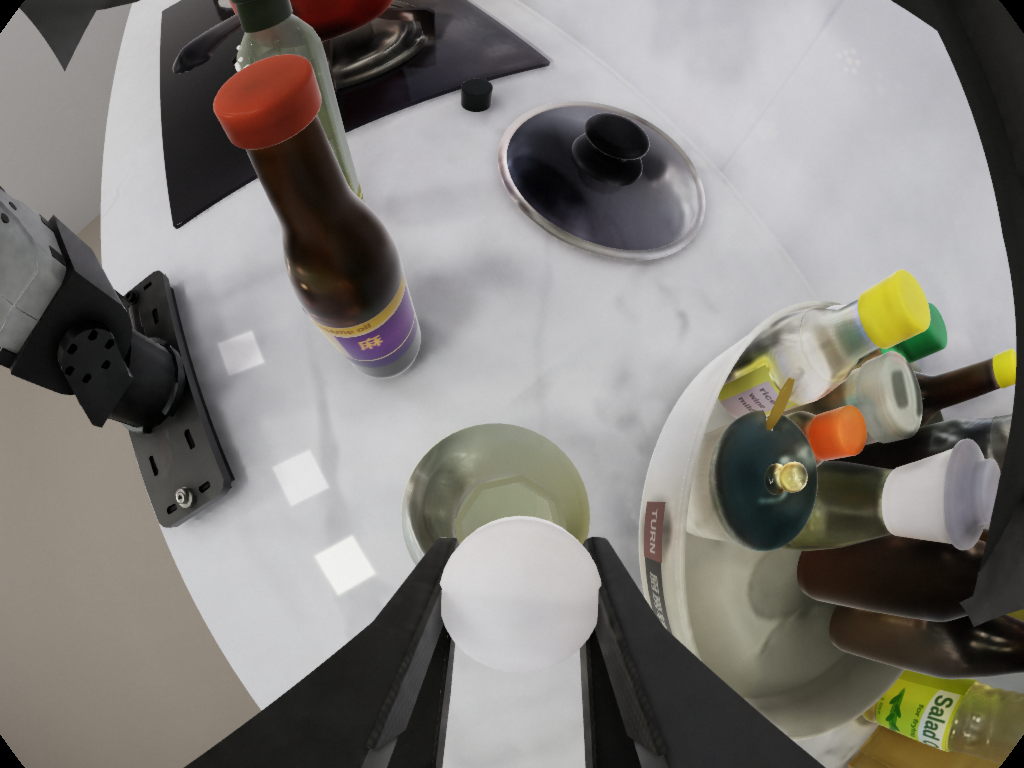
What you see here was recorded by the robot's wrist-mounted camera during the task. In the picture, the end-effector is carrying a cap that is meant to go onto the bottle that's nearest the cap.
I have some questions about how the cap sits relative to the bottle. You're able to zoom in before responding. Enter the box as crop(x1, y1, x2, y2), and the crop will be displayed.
crop(260, 330, 630, 700)
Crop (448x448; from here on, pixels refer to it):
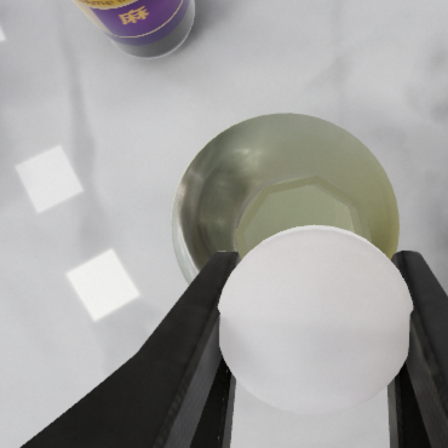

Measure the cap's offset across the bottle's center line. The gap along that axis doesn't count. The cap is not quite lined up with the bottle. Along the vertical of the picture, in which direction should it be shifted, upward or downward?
Upward

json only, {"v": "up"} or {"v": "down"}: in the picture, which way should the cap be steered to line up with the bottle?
{"v": "up"}

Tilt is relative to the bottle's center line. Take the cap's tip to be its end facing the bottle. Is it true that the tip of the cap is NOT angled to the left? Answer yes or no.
yes
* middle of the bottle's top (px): [305, 244]
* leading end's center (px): [315, 311]
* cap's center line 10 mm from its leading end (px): [315, 326]
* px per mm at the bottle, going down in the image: 5.4

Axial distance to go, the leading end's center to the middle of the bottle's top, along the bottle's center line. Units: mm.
Hard to tell from nearly end-on: roughly 0 to 8 mm. A side view would settle it.
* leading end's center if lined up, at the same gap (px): [308, 247]
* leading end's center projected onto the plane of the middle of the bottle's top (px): [312, 306]
